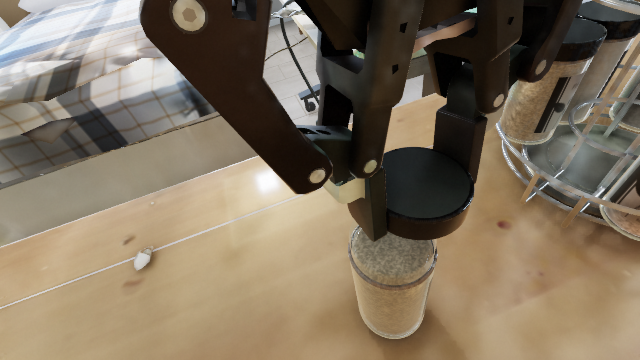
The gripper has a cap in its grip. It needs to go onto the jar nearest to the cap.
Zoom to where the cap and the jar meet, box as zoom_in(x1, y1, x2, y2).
zoom_in(320, 100, 520, 300)
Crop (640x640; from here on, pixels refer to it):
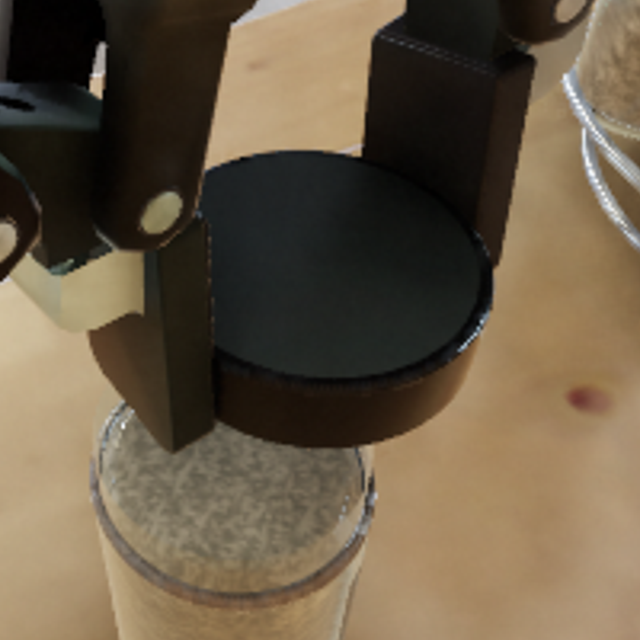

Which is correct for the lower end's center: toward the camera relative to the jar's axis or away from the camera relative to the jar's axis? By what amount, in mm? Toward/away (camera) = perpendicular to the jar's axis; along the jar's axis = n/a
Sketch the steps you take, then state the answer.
Lower end at [301, 315], jar at [227, 431]
Gap along the axis ≈ 14.0 mm
Pushed straight on, it lands at [295, 373]
Its miss has a component of 64.2 px away from the camera
Scale that way ≈ 5.57 px/mm
Offset = 64.2 / 5.57 = 11.5 mm
Answer: Away, 11.5 mm

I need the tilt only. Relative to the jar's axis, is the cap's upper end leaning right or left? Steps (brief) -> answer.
Lower end at [301, 315]
10 mm back along its center line: [309, 266]
If it were straight, that would be at [306, 268]
The difference has a component of 2.9 px right
At about 7.85 px/mm, that's 2.9 / 7.85 = 0.4 mm
Its upper end leans asin(0.4 / 10) = 2° that way, so its lower end points left
Answer: Right

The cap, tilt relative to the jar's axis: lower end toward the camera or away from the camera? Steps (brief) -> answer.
If it were straight, the cap would be seen about 39° from end-on
It's seen about 41° from end-on
Its upper end leans 41 - 39 = 2° away from the camera, so its lower end points toward the camera
Answer: Toward
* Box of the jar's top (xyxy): [92, 324, 372, 561]
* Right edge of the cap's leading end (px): [473, 331]
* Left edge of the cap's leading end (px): [143, 300]
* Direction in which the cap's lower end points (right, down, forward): [0.12, 0.70, 0.71]
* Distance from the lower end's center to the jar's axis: 14.8 mm
